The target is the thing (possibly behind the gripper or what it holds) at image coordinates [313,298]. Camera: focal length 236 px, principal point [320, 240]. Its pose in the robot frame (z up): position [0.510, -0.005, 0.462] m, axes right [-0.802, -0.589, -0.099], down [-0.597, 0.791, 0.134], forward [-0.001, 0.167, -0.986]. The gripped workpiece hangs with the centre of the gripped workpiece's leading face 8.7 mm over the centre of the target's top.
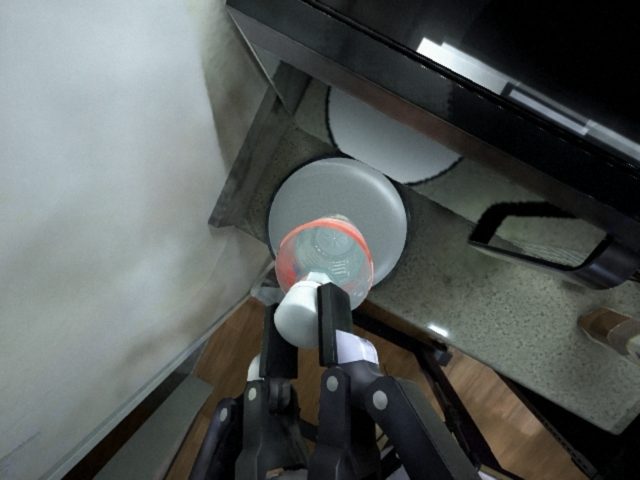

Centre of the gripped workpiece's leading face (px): [312, 303]
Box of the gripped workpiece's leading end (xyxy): [288, 280, 337, 324]
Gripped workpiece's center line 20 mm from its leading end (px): [299, 327]
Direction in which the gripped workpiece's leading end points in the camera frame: [0.30, -0.38, 0.87]
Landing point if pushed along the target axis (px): [314, 297]
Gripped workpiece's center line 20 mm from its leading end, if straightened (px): [306, 319]
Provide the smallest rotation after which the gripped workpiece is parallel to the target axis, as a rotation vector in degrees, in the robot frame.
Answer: [19, -1, 0]
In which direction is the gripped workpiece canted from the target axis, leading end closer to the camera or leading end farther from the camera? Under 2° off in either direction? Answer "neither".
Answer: Closer
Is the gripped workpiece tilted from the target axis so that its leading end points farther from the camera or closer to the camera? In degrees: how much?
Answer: Closer, 18°
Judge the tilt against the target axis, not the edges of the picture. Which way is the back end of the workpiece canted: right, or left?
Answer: It's canted left.
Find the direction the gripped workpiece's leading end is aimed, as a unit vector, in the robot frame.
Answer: [-0.02, -0.33, -0.94]
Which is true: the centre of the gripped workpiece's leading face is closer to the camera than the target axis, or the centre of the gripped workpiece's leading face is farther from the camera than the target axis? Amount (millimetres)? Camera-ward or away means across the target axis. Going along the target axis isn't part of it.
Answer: Closer, 0.4 mm
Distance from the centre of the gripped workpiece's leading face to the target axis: 0.5 mm
